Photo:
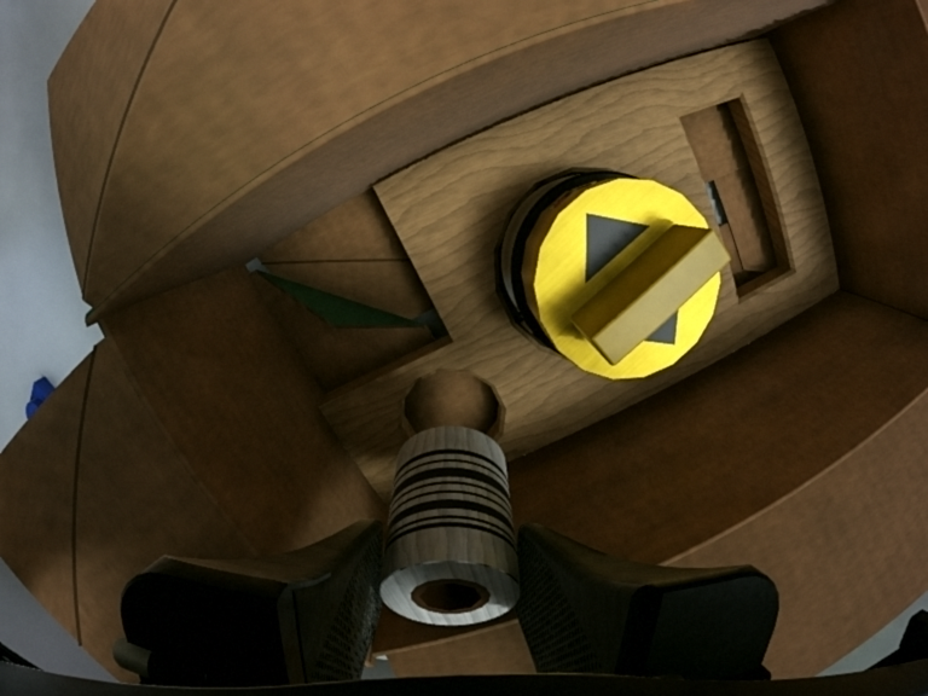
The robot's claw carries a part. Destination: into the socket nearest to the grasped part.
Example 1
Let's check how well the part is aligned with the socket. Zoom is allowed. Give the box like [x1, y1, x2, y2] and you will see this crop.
[220, 190, 620, 590]
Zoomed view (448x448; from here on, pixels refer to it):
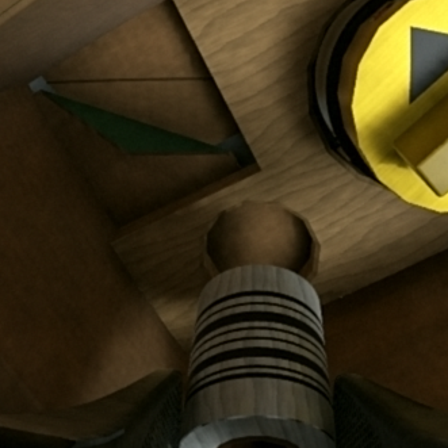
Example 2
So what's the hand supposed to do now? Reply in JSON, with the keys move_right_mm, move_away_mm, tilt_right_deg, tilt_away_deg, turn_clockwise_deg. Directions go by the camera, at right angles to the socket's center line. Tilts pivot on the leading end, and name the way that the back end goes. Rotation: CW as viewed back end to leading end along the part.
{"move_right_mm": 0.0, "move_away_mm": -2.2, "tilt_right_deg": 0, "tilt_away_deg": -11, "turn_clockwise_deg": 0}
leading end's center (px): (258, 310)
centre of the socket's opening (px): (259, 256)
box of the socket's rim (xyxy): [200, 202, 317, 306]
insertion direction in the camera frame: [-0.02, -0.31, 0.95]
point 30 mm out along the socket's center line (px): (258, 307)
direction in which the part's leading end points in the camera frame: [-0.02, -0.50, 0.87]
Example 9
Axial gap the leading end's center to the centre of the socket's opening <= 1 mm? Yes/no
no
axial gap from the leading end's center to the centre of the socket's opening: 0.028 m
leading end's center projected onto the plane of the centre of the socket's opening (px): (259, 262)
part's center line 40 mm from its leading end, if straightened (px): (257, 412)
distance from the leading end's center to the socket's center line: 0.002 m
